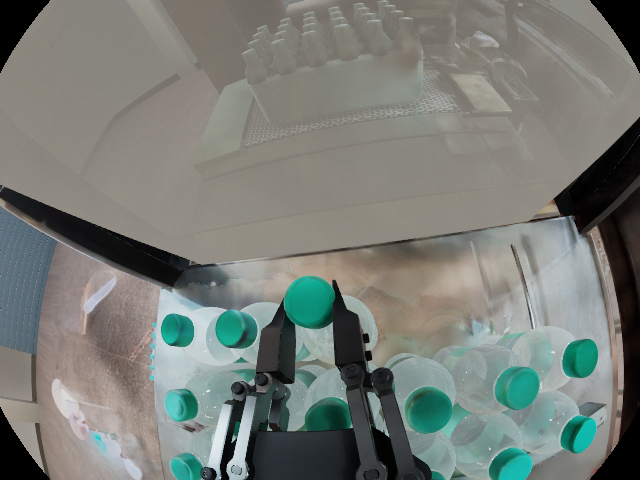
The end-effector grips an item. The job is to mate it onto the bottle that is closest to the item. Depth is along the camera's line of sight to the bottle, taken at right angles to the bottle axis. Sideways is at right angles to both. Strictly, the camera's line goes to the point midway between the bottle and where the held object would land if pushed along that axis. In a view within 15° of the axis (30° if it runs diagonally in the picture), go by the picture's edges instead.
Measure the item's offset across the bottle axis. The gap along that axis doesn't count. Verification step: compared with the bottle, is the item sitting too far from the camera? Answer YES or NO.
YES
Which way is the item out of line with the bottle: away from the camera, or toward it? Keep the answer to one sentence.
It is out of line away from the camera.
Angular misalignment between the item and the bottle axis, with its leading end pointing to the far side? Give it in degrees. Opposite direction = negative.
0
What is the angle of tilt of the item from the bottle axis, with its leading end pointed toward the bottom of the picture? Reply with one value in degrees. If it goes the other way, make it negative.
-1
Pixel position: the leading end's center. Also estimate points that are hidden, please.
(315, 305)
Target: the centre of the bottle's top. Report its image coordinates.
(322, 323)
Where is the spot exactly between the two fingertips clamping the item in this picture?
(312, 285)
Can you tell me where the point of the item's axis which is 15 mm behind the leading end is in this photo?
(308, 301)
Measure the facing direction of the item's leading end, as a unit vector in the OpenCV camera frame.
[0.24, 0.39, 0.89]
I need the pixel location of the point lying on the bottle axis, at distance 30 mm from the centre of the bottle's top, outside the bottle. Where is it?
(309, 319)
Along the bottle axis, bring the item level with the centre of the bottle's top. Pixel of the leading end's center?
(321, 308)
